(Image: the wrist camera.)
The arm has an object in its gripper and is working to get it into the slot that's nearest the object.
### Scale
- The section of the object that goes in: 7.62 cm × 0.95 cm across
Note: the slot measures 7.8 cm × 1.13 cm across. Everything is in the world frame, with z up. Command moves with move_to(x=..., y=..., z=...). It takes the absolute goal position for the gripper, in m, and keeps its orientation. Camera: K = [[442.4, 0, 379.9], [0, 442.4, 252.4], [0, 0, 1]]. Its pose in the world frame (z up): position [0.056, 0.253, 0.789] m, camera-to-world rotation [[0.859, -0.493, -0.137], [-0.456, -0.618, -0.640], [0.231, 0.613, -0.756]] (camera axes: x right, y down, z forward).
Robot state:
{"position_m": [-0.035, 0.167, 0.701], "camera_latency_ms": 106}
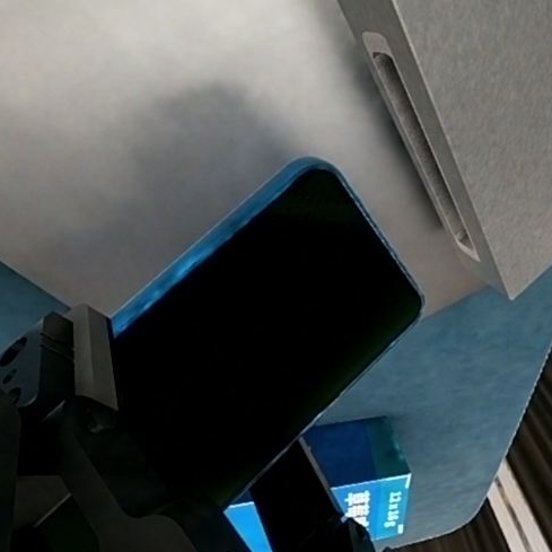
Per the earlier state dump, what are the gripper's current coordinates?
[-0.035, 0.167, 0.701]

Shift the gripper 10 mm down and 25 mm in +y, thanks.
move_to(x=-0.035, y=0.192, z=0.691)

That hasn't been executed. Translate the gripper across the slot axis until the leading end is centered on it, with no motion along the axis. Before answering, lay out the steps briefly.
Now at [-0.035, 0.167, 0.701]
Move by [0.000, 0.007, -0.002]
x: -0.035 + 0.000 = -0.035
y: 0.167 + 0.007 = 0.174
z: 0.701 - 0.002 = 0.699
Final answer: move_to(x=-0.035, y=0.174, z=0.699)
